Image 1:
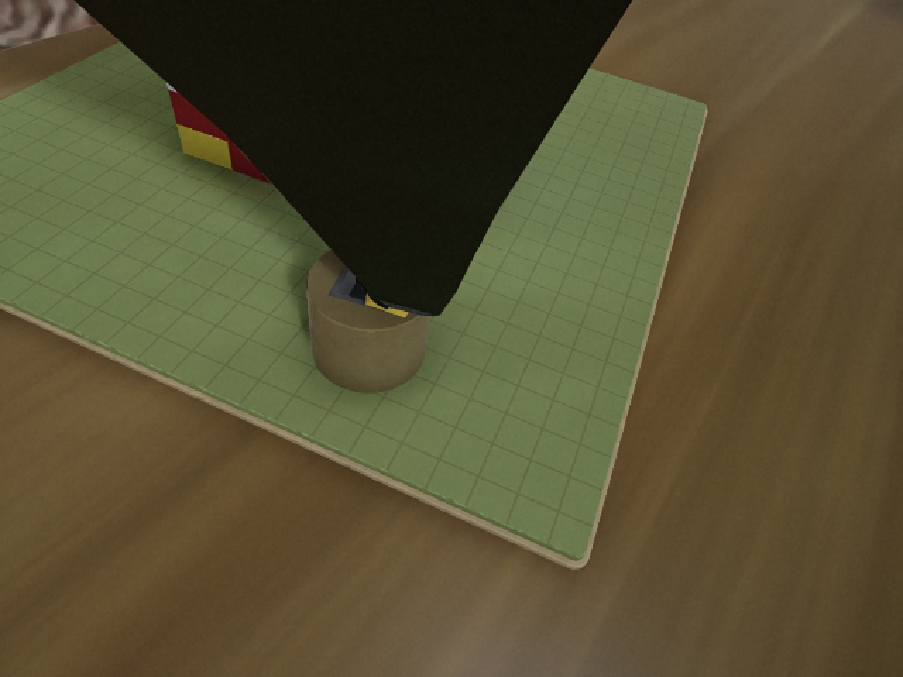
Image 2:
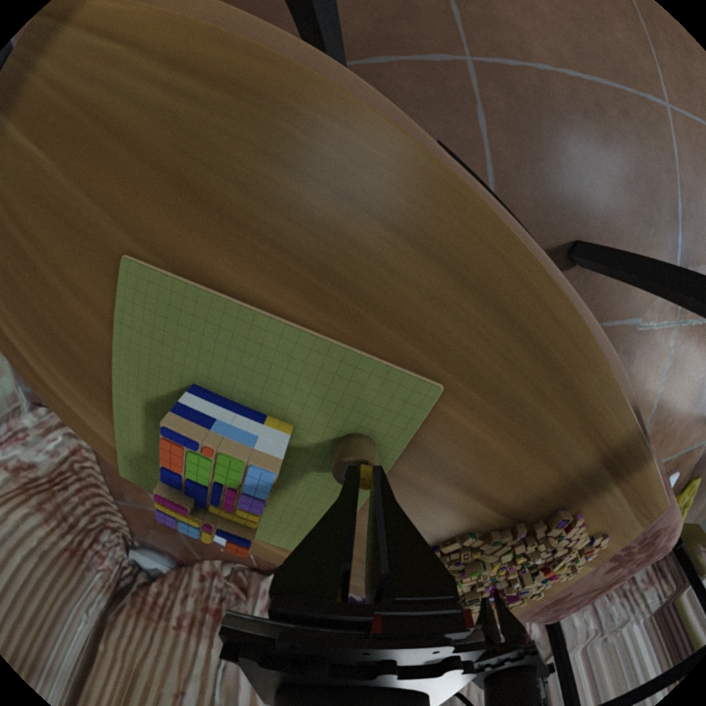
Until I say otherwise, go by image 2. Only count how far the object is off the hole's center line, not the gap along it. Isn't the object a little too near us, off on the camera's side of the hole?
Yes

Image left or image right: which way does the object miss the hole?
Image right

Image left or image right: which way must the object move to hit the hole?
Image left
